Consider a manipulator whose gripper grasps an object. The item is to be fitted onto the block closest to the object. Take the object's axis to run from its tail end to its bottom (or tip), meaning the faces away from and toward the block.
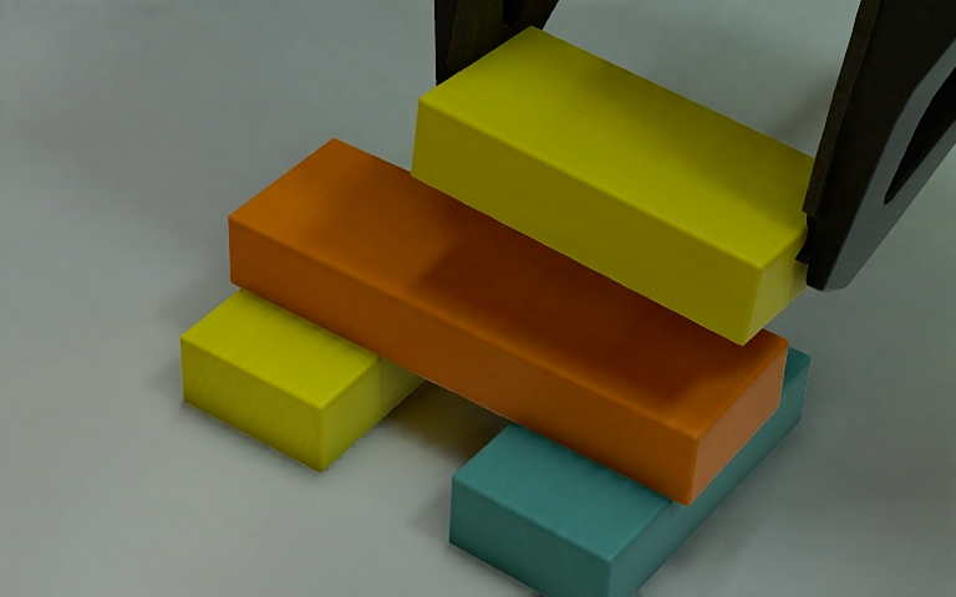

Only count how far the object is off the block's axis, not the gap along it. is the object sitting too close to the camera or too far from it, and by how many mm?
too close to the camera, 9 mm

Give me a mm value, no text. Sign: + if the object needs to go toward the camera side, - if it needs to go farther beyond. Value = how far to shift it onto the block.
-9

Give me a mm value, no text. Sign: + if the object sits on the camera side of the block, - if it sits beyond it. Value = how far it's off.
9

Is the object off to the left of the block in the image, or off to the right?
It's off to the right.

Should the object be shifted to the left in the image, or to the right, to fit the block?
It should be shifted to the left.

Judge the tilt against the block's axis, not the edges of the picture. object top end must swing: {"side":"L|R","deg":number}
{"side":"L","deg":4}

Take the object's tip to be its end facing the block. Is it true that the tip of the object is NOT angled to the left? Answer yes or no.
no

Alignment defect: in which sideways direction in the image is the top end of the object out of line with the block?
Right
